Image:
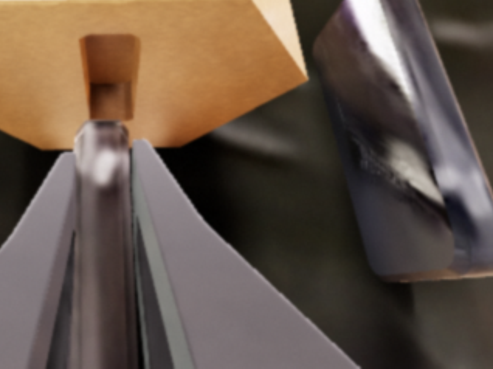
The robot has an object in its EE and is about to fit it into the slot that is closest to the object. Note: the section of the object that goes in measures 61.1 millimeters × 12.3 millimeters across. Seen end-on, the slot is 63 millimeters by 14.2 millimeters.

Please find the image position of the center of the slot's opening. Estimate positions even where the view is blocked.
x=111, y=86
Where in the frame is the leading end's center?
x=104, y=135
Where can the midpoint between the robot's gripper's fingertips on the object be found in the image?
x=104, y=167
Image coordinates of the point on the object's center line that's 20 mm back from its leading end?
x=105, y=218
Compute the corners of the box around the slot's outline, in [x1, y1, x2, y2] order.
[78, 33, 143, 122]
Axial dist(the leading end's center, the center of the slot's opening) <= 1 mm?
no
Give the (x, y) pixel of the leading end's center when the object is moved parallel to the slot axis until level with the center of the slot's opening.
x=103, y=90
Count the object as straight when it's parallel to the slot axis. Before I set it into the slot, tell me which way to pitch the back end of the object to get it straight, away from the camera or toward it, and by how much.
Toward the camera by 7°
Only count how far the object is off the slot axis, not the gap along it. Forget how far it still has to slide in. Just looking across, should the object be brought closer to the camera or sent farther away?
closer
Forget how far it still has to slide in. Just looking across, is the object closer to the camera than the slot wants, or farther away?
farther away
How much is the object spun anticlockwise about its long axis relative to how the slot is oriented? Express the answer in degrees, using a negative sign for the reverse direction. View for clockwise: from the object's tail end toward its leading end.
0
